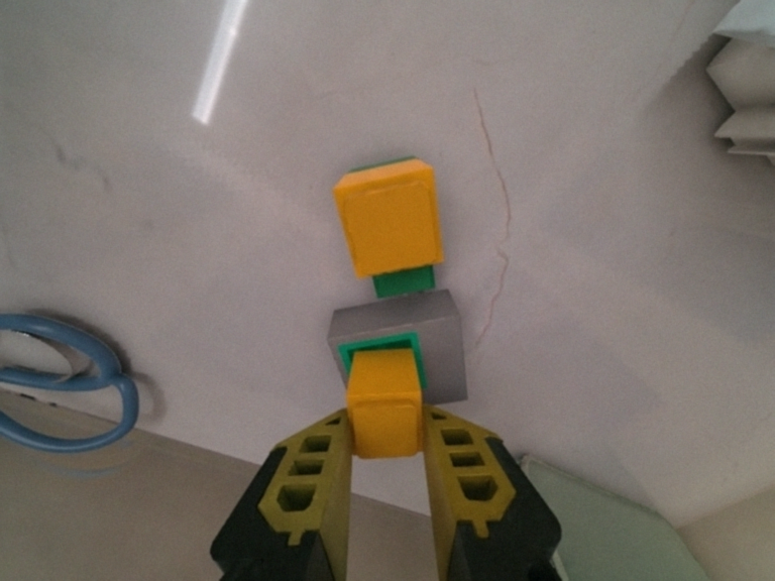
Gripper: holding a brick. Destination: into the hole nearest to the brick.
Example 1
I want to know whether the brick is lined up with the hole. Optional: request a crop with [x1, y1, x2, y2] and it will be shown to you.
[260, 270, 490, 500]
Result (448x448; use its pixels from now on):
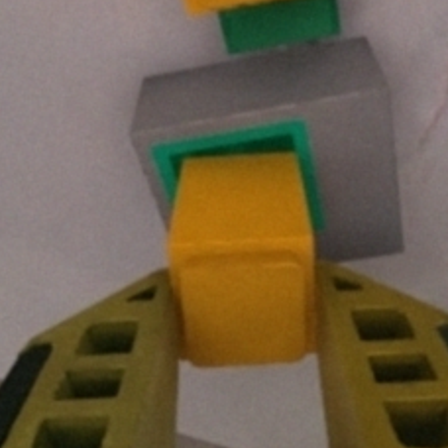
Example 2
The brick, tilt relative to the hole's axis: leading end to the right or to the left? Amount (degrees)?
1° right
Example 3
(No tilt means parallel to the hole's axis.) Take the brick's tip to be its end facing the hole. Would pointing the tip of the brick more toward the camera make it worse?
No
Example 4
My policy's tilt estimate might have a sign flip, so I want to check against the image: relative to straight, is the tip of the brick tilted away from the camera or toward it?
The tip is tilted away from the camera.
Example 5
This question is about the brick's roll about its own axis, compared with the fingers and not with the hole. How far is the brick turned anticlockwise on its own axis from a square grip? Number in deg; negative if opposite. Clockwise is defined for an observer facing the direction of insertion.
1
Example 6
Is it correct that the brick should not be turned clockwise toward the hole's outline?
Yes
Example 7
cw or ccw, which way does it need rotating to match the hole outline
ccw
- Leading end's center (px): [243, 204]
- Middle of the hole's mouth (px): [242, 190]
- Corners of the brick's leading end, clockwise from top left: [183, 158], [295, 151], [299, 247], [193, 253]
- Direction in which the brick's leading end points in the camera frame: [-0.01, -0.28, 0.96]
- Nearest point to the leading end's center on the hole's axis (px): [242, 199]
